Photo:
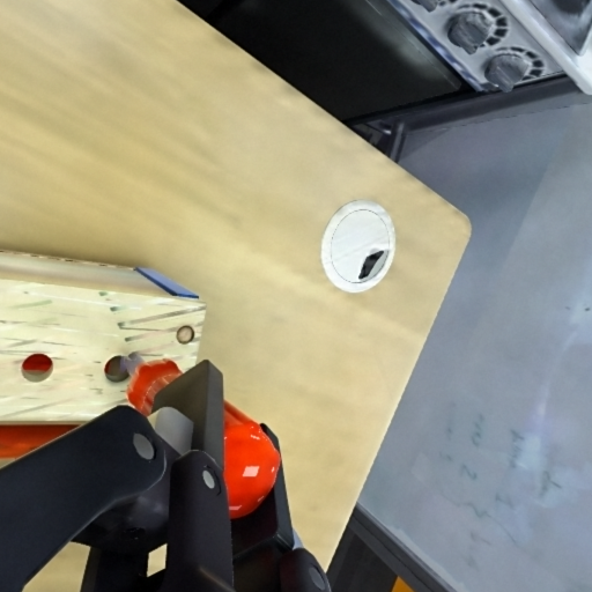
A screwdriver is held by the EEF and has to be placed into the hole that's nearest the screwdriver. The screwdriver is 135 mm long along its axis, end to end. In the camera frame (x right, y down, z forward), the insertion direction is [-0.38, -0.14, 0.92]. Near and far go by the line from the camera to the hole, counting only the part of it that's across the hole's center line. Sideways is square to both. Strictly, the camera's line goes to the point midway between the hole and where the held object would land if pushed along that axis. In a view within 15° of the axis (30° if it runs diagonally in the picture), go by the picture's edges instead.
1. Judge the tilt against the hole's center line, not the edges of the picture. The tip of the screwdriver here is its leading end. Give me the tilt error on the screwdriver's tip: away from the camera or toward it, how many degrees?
Away from the camera, 7°

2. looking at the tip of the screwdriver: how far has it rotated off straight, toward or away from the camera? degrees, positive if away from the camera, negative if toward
+7°

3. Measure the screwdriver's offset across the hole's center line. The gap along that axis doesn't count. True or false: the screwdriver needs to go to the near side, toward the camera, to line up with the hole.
False

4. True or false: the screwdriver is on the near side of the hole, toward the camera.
True
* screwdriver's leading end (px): (128, 358)
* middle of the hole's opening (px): (118, 368)
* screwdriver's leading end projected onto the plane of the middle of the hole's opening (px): (128, 357)
